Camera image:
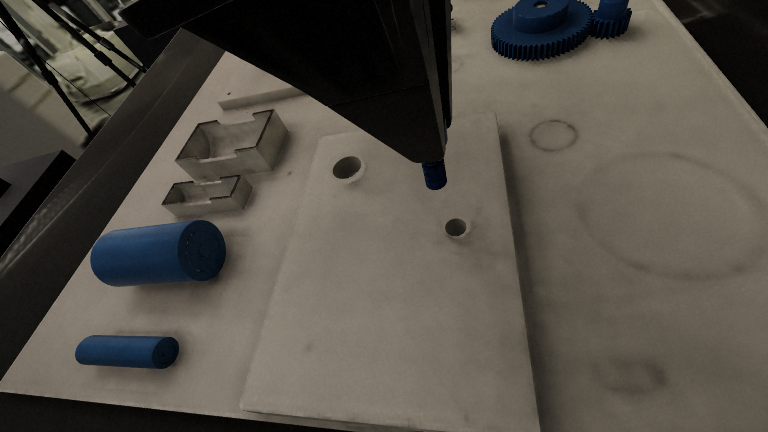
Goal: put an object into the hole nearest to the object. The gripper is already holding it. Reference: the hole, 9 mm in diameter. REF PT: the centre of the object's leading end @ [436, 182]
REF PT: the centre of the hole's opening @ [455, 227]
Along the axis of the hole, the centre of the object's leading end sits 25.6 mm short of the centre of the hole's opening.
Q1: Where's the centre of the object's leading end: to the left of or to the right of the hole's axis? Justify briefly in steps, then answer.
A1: Lower end at [436, 182], hole at [455, 227]
Gap along the axis ≈ 25.6 mm
Pushed straight in, it lands at [444, 219]
Its miss has a component of 9.3 px left
Scale that way ≈ 2.31 px/mm
Offset = 9.3 / 2.31 = 4.0 mm
=> left
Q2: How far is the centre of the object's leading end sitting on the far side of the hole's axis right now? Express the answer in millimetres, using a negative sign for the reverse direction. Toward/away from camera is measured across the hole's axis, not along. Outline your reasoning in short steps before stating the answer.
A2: Lower end at [436, 182], hole at [455, 227]
Gap along the axis ≈ 25.6 mm
Pushed straight in, it lands at [444, 219]
Its miss has a component of 9.3 px to the far side
Scale that way ≈ 1.88 px/mm
Offset = 9.3 / 1.88 = 4.9 mm
=> 4.9
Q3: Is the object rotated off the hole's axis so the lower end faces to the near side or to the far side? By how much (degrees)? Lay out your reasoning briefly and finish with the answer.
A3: Lower end at [436, 182]
10 mm back along its center line: [433, 163]
If it were straight, that would be at [432, 164]
The difference has a component of 1.0 px to the far side
At about 1.97 px/mm, that's 1.0 / 1.97 = 0.5 mm
Its tail end leans asin(0.5 / 10) = 3° that way, so its lower end points to the near side
=> near side, 3°
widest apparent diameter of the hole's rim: 21 px
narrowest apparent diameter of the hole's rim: 17 px
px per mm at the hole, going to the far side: 1.9
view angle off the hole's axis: 33°
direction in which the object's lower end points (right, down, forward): [0.25, 0.62, 0.75]
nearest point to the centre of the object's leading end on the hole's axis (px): [448, 190]
